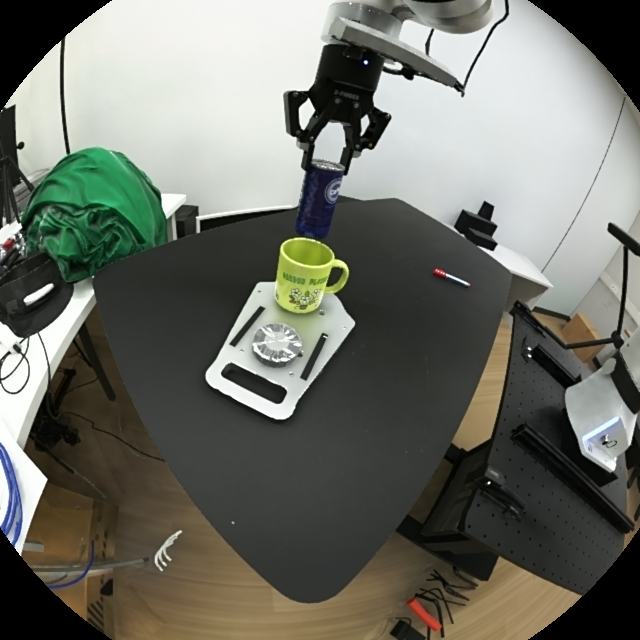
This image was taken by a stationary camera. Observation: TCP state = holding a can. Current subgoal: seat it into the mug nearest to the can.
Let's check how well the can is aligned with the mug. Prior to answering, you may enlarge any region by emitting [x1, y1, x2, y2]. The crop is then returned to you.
[240, 160, 380, 300]
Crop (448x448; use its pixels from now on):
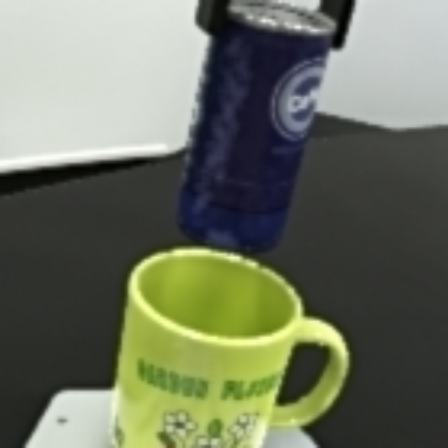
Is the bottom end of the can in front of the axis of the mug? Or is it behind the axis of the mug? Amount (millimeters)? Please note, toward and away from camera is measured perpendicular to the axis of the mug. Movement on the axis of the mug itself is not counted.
Hard to tell from this view: probably between 4.0 mm in front and 9.0 mm behind. A closer look or another angle would help.
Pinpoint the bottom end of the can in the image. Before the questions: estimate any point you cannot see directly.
[228, 228]
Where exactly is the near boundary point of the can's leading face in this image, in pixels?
[223, 252]
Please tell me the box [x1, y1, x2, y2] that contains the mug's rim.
[137, 252, 295, 338]
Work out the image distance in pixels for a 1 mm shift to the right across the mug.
2.1
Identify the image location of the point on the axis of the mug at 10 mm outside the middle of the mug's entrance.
[221, 274]
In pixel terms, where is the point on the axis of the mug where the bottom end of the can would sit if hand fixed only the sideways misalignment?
[231, 232]
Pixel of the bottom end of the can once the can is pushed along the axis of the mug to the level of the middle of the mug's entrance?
[214, 287]
